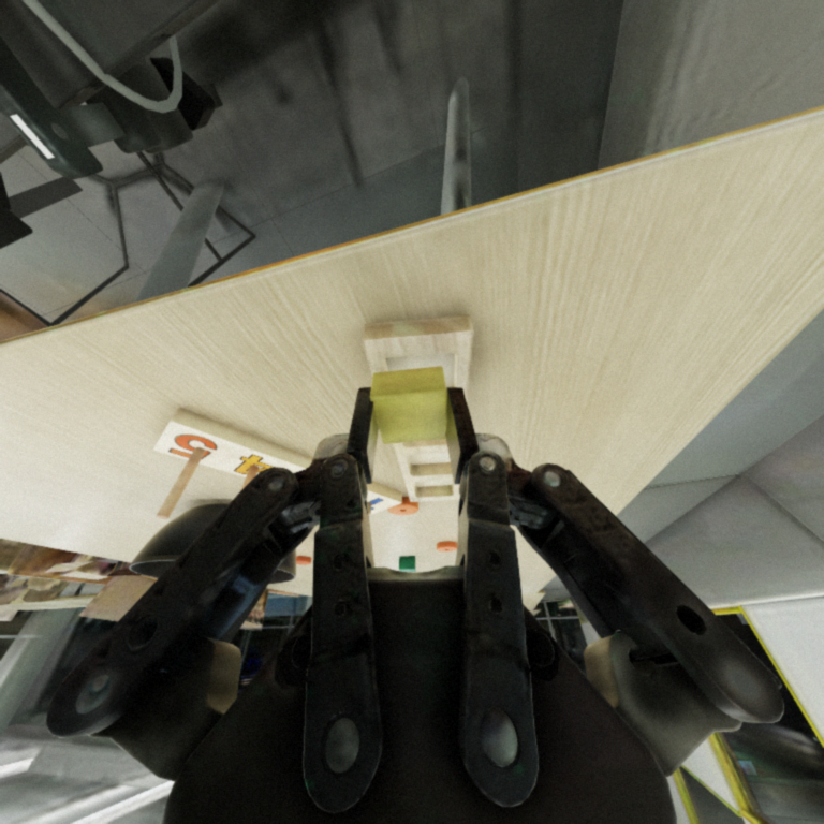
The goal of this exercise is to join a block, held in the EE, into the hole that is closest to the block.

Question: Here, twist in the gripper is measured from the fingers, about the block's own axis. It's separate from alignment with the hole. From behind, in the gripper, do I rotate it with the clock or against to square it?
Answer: with
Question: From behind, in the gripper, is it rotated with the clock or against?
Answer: against
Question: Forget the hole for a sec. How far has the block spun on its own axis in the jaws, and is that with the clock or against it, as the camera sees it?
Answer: 6.6 degrees against the clock
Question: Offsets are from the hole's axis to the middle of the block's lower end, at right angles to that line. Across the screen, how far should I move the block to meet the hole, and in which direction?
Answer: 5.7 mm to the right
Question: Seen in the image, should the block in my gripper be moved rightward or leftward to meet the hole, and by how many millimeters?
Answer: Rightward, 5.7 mm
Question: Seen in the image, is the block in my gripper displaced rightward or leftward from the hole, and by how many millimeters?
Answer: Leftward, 5.7 mm
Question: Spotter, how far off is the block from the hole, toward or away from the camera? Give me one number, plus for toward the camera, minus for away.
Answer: +14.0 mm
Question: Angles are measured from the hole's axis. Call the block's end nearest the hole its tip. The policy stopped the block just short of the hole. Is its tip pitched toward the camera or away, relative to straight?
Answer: Its tip is pitched away from the camera.
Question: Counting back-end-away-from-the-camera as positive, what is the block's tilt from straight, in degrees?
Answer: -6.6 degrees
